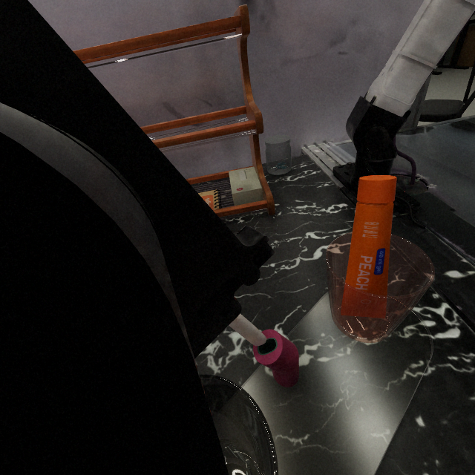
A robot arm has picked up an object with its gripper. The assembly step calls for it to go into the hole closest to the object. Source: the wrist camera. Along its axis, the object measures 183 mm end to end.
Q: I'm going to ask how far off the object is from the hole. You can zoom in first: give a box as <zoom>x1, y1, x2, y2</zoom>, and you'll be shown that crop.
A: <zoom>210, 290, 310, 390</zoom>
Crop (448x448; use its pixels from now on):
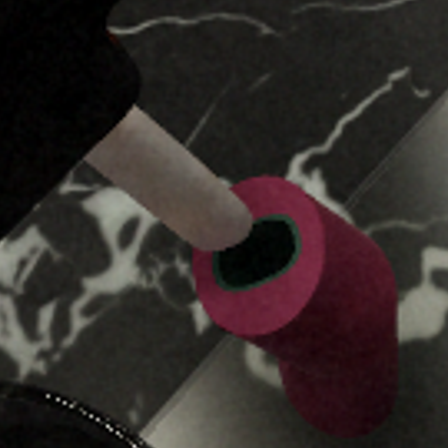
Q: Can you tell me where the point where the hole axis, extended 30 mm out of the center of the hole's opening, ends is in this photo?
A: [167, 199]
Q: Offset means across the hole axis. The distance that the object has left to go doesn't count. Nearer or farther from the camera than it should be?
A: farther
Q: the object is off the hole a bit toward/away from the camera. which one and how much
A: away, 3.9 mm
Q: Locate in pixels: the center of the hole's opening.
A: [255, 252]
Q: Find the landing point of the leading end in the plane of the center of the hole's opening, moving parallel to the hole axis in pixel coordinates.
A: [240, 242]
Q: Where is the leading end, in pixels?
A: [234, 239]
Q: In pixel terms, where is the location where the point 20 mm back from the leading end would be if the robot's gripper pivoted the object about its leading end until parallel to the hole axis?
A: [177, 203]
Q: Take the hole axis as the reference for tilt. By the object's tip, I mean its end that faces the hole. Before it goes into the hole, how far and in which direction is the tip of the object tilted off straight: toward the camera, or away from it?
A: 6° toward the camera
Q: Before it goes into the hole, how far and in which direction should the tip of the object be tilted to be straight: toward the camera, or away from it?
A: 6° away from the camera
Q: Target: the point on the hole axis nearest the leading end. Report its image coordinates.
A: [249, 248]
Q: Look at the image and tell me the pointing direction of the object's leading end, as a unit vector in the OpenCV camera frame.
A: [0.58, 0.66, 0.47]
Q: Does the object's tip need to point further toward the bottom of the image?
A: No
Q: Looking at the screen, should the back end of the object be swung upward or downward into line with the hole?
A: downward
